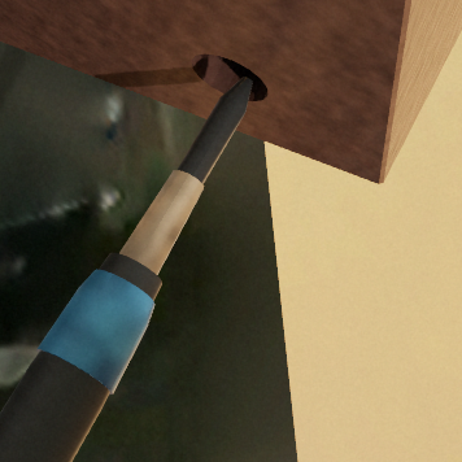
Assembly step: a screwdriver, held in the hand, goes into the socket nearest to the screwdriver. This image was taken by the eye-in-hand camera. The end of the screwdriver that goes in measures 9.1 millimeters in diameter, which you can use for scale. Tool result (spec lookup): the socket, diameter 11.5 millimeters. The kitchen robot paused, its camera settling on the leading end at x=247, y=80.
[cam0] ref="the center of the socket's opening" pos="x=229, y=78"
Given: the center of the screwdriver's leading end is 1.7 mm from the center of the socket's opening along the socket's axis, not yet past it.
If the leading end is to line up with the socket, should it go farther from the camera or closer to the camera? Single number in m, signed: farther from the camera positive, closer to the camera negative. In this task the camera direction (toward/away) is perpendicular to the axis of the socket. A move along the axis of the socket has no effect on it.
0.006
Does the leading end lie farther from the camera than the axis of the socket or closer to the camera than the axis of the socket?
Closer
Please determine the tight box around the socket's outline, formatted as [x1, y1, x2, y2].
[191, 54, 267, 101]
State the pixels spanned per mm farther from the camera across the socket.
2.9
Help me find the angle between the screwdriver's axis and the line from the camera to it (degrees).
67°
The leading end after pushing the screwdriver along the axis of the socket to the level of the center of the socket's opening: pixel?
x=253, y=69
